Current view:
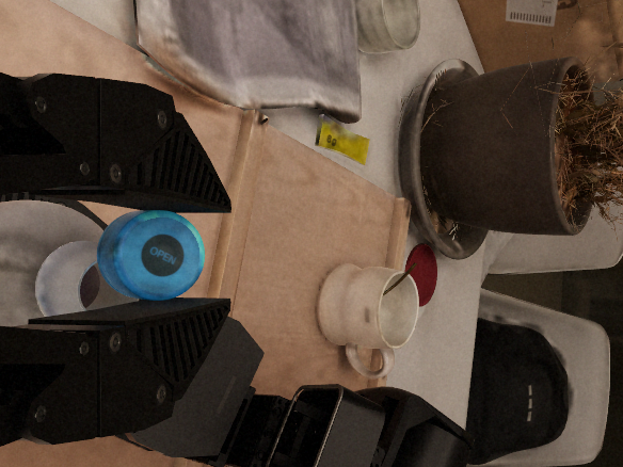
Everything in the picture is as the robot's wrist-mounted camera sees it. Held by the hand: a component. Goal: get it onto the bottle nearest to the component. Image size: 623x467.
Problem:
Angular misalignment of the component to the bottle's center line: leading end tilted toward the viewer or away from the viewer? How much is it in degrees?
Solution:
away, 16°

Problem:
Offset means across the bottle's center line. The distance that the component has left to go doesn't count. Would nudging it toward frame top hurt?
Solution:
Yes

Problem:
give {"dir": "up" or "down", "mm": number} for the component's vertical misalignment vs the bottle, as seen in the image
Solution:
{"dir": "up", "mm": 13.3}

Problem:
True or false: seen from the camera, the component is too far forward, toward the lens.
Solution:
False

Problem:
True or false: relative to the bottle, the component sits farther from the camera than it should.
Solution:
True
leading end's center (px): (144, 254)
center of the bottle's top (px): (110, 289)
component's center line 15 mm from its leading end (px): (160, 255)
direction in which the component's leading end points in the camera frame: [-0.69, -0.02, 0.72]
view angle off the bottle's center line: 33°
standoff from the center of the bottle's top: 11.6 mm
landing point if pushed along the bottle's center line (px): (123, 253)
